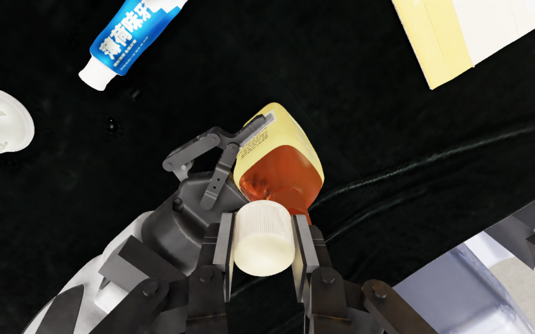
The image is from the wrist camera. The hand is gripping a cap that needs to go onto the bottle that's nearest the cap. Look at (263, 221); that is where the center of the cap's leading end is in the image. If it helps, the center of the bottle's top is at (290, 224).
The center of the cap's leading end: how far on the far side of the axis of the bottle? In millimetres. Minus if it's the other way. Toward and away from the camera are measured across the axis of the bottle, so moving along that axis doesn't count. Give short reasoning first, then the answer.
Leading end at (263, 221), bottle at (290, 224)
Gap along the axis ≈ 3.8 mm
Pushed straight on, it lands at (263, 217)
Its miss has a component of 10.3 px to the near side
Scale that way ≈ 1.5 px/mm
Offset = 10.3 / 1.5 = 6.9 mm
Answer: -6.9

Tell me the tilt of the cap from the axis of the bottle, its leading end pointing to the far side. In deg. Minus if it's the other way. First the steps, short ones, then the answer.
Leading end at (263, 221)
20 mm back along its center line: (264, 248)
If it were straight, that would be at (264, 244)
The difference has a component of 4.8 px to the far side
At about 1.68 px/mm, that's 4.8 / 1.68 = 2.9 mm
Its rear end leans asin(2.9 / 20) = 8° that way, so its leading end points to the near side
Answer: -8
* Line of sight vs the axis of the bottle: 34°
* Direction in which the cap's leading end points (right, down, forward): [-0.03, -0.51, 0.86]
